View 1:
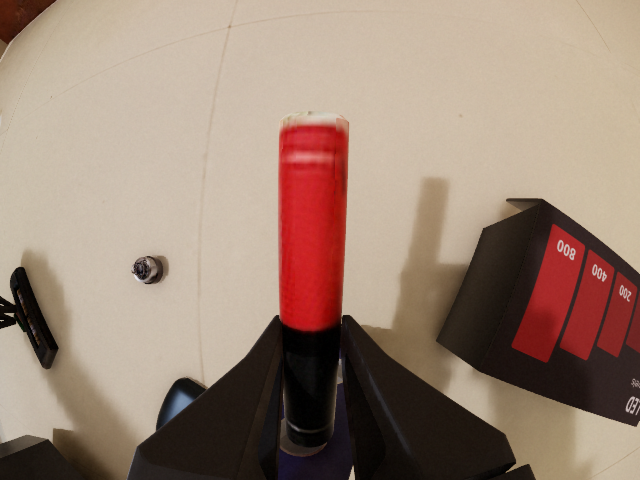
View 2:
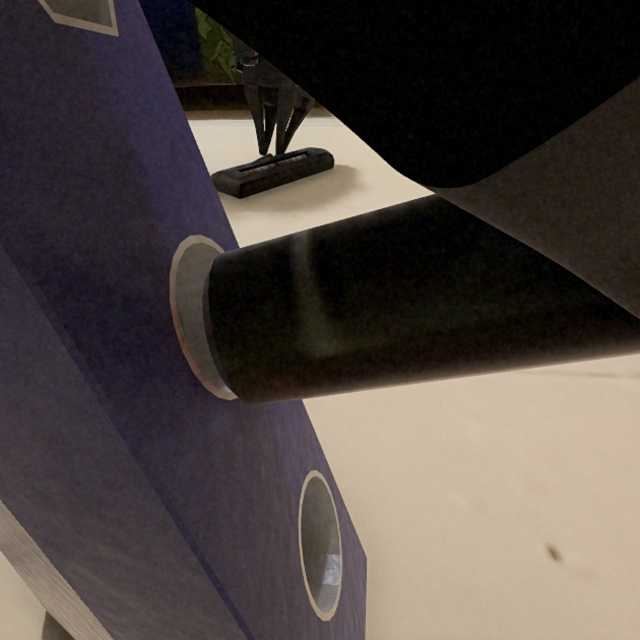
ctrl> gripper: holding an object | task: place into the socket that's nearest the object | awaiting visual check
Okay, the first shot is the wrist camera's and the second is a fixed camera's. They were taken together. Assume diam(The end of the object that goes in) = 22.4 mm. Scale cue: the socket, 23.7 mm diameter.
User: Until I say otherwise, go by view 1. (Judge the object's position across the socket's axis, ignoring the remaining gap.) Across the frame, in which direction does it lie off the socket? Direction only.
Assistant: right
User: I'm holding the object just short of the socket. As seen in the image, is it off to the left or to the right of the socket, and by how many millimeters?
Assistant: To the right, 3.9 mm
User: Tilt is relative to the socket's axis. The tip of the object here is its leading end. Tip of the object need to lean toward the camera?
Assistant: No
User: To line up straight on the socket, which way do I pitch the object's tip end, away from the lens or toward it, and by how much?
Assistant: Away from the lens, 4.6°
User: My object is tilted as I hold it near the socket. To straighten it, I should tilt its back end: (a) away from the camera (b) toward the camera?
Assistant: b
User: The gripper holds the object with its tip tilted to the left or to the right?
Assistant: The tip is tilted to the right.
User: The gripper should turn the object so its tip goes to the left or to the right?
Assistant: So the tip goes to the left.
